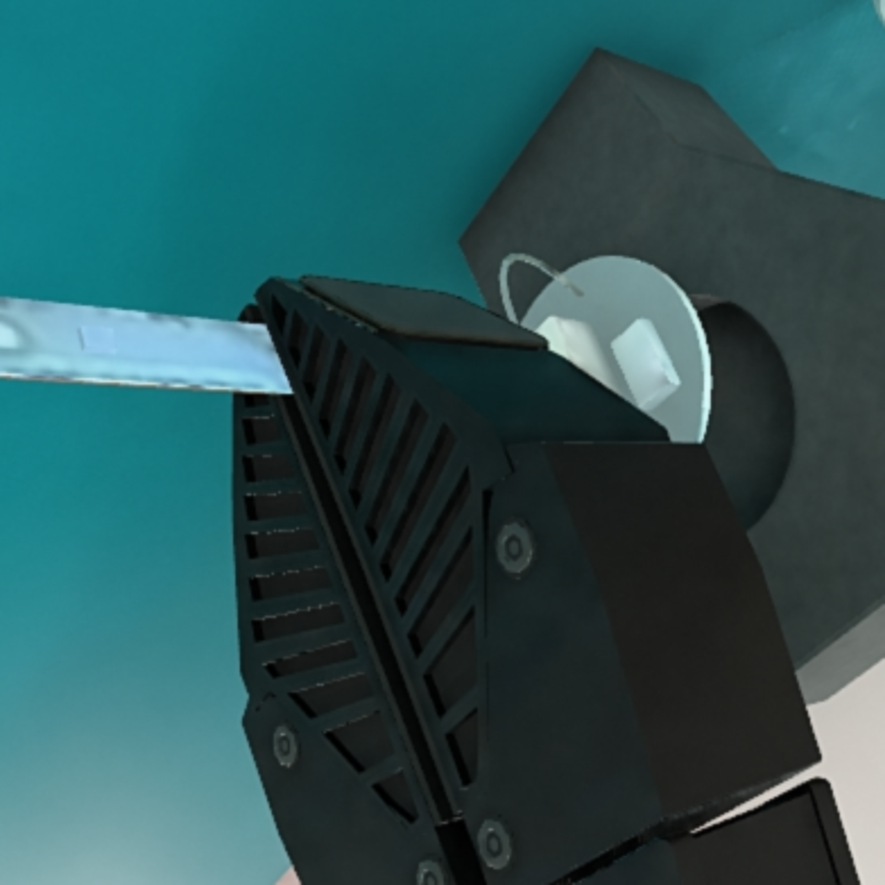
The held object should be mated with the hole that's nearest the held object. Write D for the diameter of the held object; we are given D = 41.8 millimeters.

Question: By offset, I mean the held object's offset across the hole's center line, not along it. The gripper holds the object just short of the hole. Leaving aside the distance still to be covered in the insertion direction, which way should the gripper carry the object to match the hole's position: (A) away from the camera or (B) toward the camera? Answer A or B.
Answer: A
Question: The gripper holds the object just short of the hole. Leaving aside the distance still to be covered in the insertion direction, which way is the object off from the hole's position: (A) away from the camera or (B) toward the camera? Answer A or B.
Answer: B
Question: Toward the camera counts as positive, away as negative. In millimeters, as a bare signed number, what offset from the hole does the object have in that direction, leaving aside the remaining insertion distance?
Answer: 3
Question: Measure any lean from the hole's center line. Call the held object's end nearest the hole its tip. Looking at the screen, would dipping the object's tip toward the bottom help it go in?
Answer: No
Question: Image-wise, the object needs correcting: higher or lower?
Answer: Lower
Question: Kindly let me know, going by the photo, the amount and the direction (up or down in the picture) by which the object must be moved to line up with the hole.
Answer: Down, 4 mm
